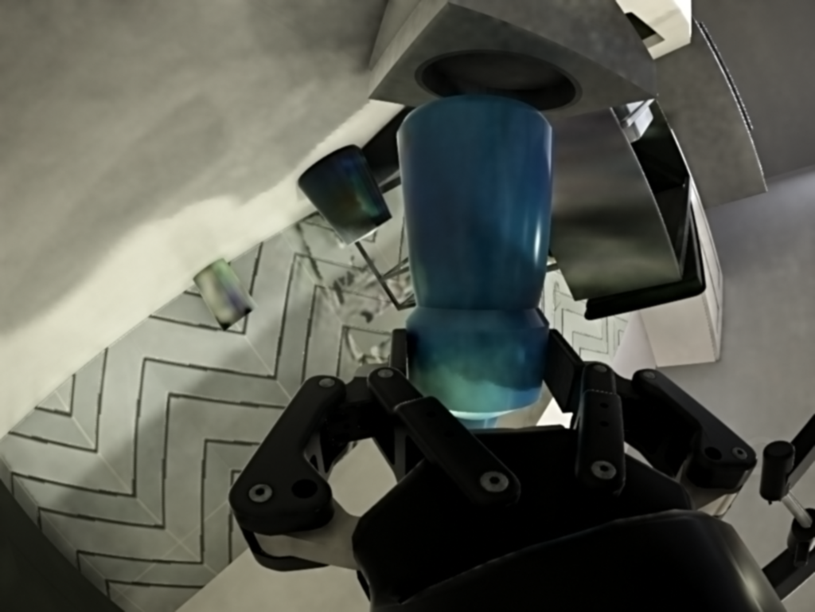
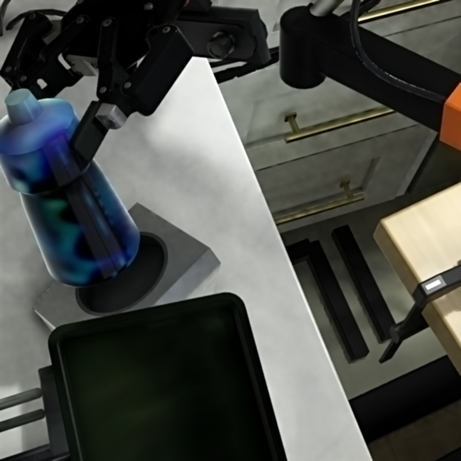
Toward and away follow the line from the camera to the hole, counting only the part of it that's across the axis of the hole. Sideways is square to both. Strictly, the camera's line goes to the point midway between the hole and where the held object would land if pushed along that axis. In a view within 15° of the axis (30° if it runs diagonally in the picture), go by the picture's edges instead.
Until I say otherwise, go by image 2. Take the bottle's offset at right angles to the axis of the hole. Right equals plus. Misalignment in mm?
-5.8 mm
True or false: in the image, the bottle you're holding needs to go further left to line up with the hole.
False
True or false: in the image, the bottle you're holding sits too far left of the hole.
True
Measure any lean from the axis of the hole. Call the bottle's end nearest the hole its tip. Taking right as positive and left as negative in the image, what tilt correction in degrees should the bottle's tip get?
10°
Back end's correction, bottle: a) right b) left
b
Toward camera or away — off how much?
7.4 mm away from the camera.
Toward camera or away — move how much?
7.4 mm toward the camera.
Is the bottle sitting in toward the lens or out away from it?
out
